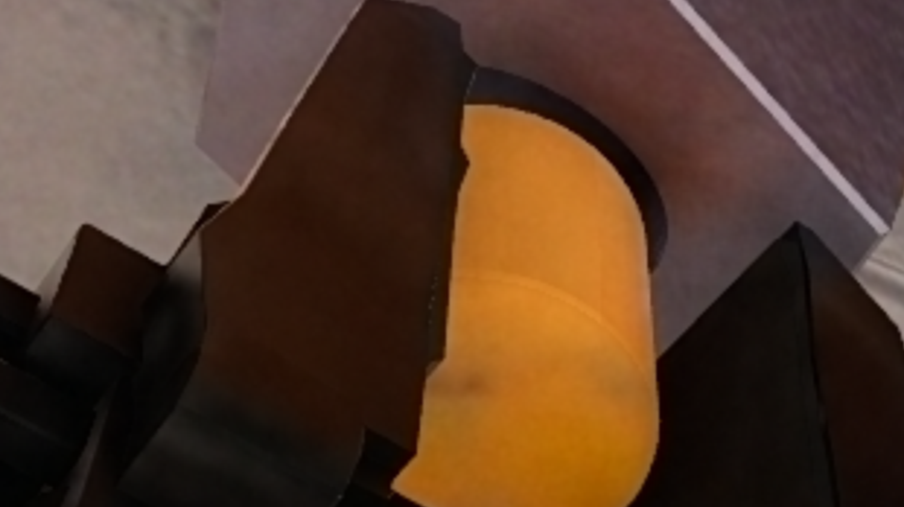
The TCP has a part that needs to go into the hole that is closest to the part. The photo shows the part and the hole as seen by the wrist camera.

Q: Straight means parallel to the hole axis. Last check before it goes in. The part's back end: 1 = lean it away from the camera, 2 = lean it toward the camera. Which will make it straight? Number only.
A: 1
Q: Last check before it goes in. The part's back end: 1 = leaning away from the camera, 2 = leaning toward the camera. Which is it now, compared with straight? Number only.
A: 2
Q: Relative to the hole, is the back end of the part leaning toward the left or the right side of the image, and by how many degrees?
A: Toward the right side, 14 degrees
